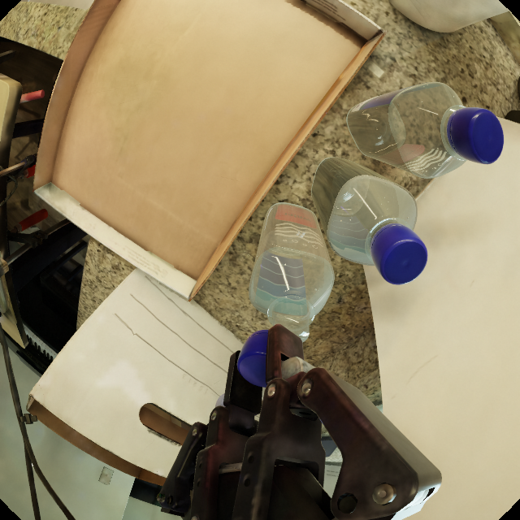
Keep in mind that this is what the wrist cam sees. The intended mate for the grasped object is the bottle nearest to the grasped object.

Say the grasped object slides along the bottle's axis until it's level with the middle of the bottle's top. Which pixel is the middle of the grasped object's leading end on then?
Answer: (270, 335)

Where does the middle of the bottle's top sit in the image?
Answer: (291, 334)

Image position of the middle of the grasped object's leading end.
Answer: (269, 347)

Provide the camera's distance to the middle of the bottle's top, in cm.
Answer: 15.6 cm

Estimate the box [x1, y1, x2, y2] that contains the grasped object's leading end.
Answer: [246, 328, 292, 363]

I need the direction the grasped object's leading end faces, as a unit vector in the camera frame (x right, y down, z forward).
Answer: [0.22, -0.34, 0.91]

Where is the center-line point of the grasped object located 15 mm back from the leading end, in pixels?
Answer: (264, 363)

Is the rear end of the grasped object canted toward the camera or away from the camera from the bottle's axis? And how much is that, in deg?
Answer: toward, 10°

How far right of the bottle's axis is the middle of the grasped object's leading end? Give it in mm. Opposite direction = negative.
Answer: -13

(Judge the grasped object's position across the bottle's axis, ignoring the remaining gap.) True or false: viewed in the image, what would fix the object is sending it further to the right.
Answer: True

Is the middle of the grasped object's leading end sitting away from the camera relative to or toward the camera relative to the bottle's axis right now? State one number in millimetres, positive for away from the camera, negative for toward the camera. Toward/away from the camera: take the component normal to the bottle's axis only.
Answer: +2

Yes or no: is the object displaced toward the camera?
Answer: No

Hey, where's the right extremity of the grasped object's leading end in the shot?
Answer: (292, 349)

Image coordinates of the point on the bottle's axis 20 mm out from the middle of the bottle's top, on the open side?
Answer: (290, 359)

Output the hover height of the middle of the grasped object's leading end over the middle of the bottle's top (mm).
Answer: 10 mm

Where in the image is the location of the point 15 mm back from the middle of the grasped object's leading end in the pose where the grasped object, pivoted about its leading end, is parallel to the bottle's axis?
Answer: (267, 366)

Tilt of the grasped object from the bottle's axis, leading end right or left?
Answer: right

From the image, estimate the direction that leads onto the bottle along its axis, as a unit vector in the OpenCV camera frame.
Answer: [0.09, -0.50, 0.86]

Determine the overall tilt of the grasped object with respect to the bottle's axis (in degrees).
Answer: 12°
